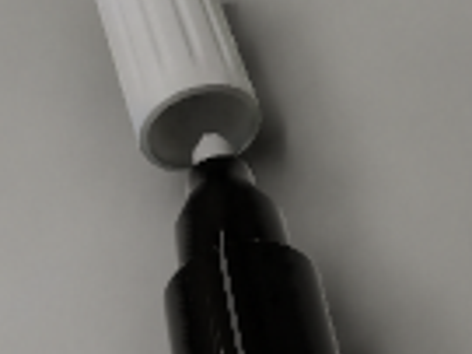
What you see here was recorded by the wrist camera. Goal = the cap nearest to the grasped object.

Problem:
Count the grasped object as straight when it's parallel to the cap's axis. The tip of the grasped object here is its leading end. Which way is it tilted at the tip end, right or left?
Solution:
right

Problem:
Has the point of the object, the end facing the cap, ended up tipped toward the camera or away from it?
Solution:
Away from it

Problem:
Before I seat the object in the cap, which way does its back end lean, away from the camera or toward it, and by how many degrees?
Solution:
Toward the camera, by 5 degrees.

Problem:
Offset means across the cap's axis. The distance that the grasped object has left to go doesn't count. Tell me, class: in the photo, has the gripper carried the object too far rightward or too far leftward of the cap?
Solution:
It has carried it too far rightward.

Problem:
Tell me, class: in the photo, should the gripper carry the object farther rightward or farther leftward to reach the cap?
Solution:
It should carry it farther leftward.

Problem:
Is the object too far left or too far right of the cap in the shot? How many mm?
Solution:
Right, 1 mm

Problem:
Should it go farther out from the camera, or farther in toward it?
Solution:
Farther out from the camera, 3 mm.
